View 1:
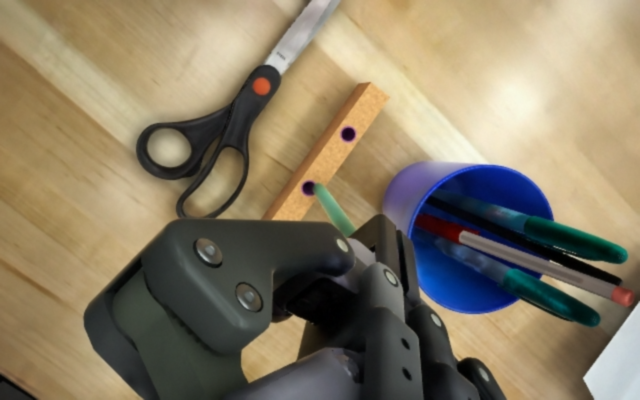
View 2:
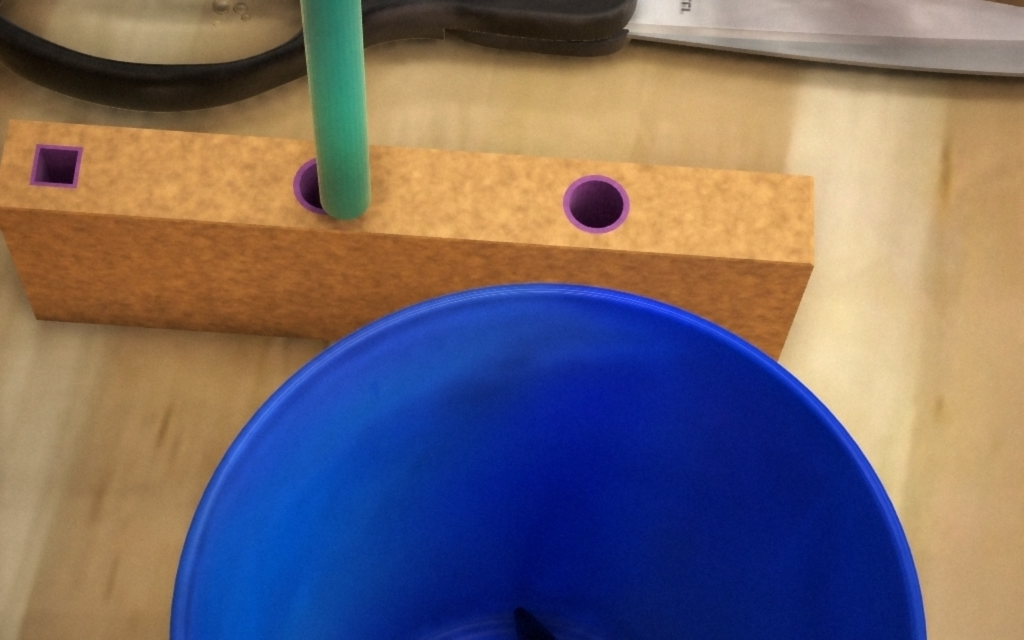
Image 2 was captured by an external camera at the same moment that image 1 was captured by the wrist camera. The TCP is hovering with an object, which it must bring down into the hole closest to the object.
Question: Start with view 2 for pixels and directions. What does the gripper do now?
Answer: Move the object 2.6 mm left and 4.6 mm farther from the camera. Then slide it straight in.
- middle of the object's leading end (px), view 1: (318, 188)
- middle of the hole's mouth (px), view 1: (309, 188)
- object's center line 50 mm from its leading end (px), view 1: (330, 205)
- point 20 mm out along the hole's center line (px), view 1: (312, 194)
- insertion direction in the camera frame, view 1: [-0.12, -0.19, 0.97]
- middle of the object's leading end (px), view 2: (345, 202)
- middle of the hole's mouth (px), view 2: (326, 185)
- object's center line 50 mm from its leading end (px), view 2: (332, 14)
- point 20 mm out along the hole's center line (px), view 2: (320, 116)
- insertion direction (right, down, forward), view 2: [-0.04, 0.42, 0.91]
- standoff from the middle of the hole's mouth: 2.7 mm
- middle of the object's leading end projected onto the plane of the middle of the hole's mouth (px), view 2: (346, 211)
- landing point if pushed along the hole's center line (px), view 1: (317, 187)
